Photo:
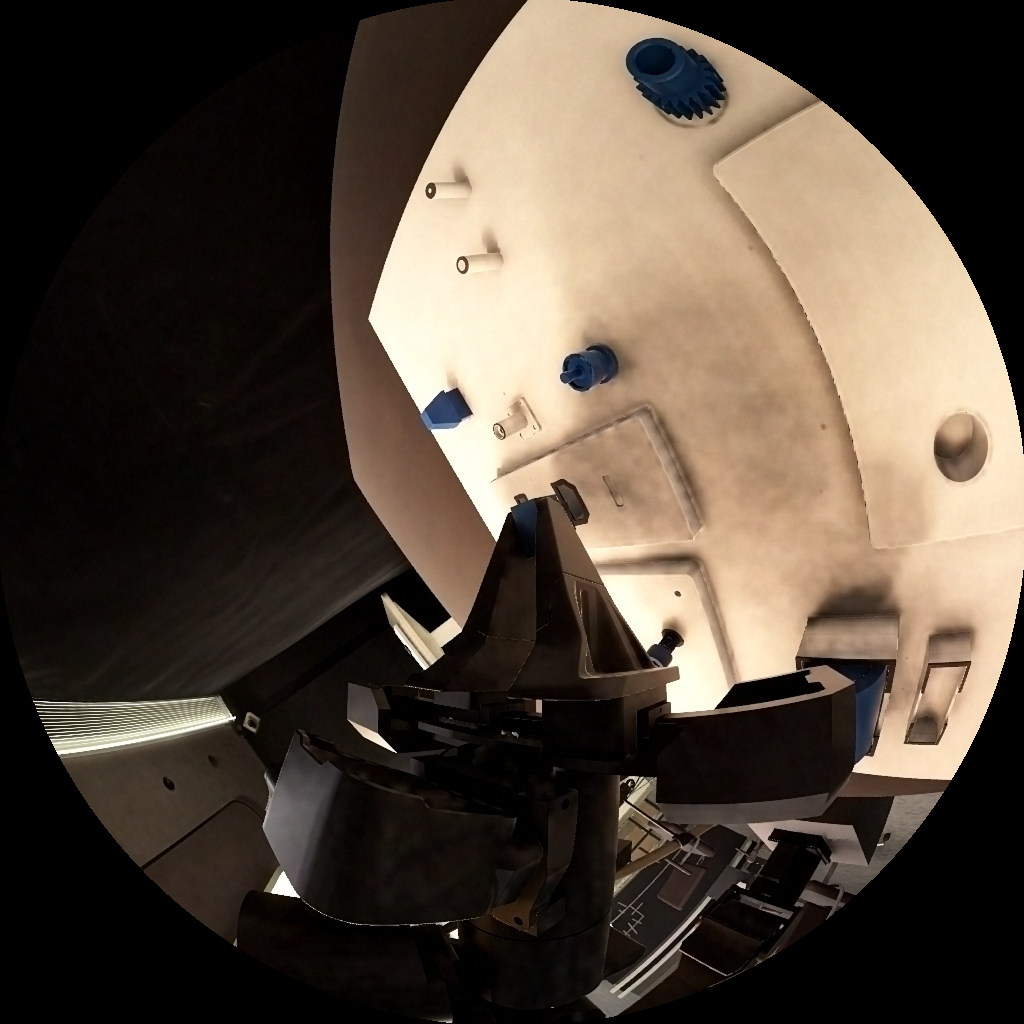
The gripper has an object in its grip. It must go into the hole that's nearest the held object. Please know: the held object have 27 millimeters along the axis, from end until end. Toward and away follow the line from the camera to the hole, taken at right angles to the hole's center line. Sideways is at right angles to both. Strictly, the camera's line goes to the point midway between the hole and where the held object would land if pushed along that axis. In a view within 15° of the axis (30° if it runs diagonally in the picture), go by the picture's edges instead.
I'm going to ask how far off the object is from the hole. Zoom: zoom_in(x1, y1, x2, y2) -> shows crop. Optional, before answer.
zoom_in(500, 440, 650, 590)
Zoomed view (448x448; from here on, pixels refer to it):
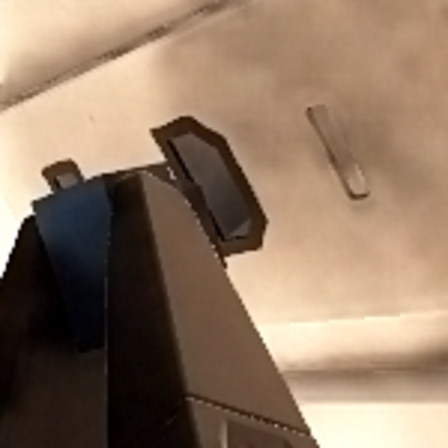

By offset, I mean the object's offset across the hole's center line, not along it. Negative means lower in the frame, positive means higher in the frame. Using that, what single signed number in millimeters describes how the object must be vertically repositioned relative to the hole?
+3.5 mm

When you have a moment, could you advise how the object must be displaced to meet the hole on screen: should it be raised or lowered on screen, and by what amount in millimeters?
Raised, 3.5 mm

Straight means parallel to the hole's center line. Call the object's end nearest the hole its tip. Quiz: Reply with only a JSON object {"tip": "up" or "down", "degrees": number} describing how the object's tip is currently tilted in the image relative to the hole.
{"tip": "down", "degrees": 11}

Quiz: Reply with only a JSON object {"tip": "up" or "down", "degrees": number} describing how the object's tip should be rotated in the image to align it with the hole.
{"tip": "up", "degrees": 11}

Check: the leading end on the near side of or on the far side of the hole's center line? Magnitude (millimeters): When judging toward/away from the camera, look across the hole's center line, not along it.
near side, 1.4 mm

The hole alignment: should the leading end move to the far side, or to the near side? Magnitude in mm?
far side, 1.4 mm

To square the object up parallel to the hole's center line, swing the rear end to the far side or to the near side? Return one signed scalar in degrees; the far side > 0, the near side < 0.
26

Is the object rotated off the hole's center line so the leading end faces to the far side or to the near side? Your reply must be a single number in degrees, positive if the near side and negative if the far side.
-26

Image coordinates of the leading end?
[192, 233]

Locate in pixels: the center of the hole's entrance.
[213, 187]

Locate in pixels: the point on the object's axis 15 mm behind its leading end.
[138, 250]

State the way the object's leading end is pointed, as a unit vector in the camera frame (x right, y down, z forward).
[0.60, -0.14, 0.78]

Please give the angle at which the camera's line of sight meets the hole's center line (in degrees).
53 degrees

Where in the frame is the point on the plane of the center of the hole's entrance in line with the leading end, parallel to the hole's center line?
[232, 201]

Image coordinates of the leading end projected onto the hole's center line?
[173, 218]

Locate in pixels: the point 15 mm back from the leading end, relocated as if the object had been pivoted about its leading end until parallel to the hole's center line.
[123, 288]
